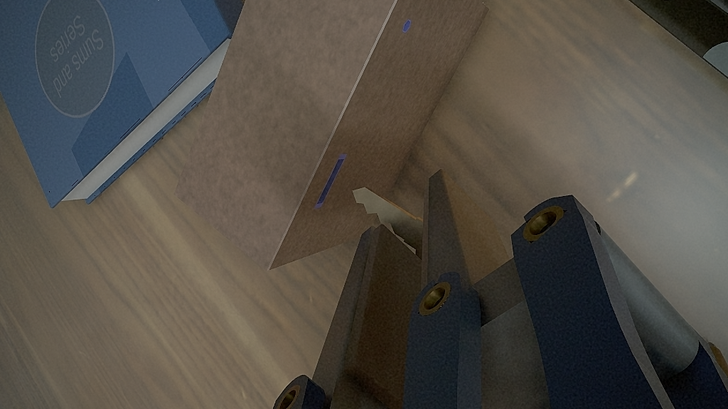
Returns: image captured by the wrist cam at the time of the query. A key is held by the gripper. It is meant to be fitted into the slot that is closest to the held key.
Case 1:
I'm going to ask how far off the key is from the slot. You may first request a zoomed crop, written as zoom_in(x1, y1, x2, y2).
zoom_in(270, 100, 460, 290)
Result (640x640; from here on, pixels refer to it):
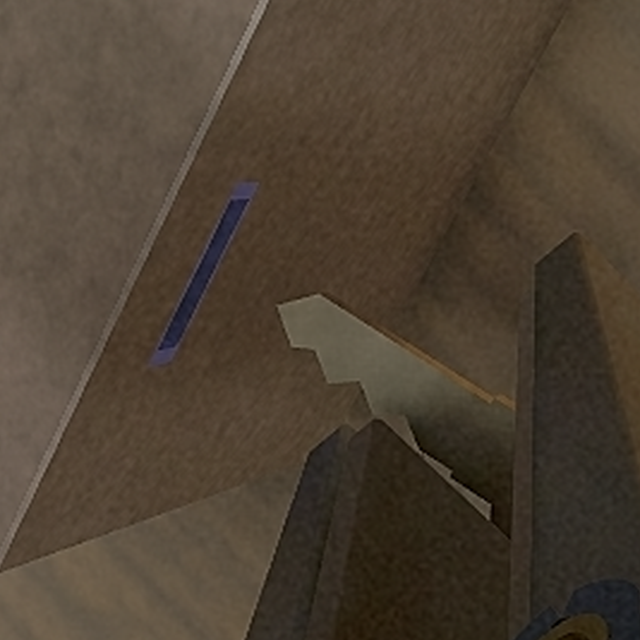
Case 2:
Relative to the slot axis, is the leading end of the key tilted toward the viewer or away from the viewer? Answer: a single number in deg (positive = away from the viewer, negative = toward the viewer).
-4
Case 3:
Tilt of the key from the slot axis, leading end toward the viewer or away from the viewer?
toward
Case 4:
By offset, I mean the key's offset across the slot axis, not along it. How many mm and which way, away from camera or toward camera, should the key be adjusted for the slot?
4 mm away from the camera.
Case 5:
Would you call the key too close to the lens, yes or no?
Yes
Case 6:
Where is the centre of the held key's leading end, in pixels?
[282, 302]
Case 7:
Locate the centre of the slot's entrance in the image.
[202, 275]
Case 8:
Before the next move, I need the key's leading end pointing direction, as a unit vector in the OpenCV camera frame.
[-0.80, -0.54, 0.27]
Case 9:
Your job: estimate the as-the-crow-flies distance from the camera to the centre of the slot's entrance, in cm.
15.2 cm
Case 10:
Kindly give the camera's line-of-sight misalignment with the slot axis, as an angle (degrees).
66
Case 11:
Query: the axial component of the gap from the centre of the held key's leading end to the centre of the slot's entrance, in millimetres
10
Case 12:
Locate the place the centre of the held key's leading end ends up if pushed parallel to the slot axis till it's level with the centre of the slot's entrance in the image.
[201, 247]
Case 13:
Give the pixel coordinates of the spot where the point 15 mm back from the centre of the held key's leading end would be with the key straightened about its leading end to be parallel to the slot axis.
[415, 395]
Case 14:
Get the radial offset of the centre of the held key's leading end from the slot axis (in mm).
4
